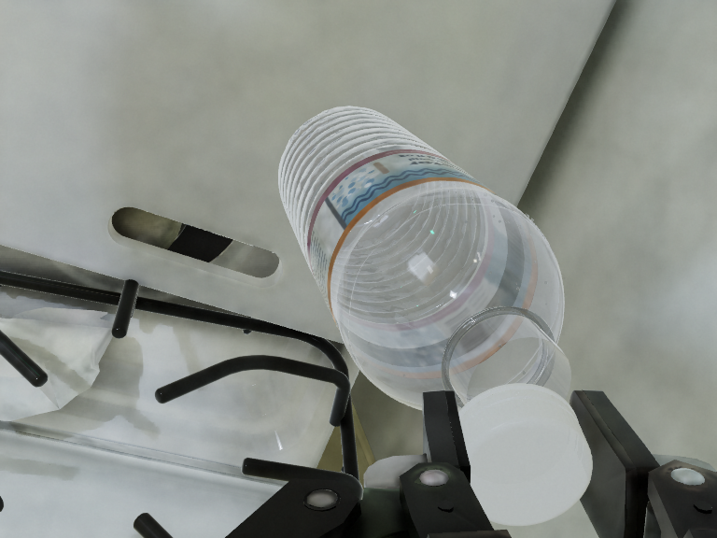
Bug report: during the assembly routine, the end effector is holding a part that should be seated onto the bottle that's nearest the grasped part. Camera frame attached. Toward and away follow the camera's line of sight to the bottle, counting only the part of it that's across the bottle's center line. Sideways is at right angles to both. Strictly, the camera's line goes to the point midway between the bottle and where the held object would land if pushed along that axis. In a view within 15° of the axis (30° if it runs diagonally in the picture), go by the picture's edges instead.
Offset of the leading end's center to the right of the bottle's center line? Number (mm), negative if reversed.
-8.2

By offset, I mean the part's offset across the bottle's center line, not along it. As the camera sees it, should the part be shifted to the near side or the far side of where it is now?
the near side

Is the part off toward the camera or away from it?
away

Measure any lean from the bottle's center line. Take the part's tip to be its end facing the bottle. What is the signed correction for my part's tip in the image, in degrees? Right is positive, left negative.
-11°

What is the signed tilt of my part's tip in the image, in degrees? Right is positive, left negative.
11°
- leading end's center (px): (513, 438)
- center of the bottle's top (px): (501, 363)
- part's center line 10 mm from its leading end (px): (523, 468)
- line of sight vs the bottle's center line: 37 deg
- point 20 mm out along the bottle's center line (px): (539, 409)
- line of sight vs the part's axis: 39 deg
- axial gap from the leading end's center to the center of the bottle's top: 15.5 mm
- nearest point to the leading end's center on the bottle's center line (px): (529, 397)
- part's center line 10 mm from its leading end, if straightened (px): (532, 466)
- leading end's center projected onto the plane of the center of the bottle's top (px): (486, 401)
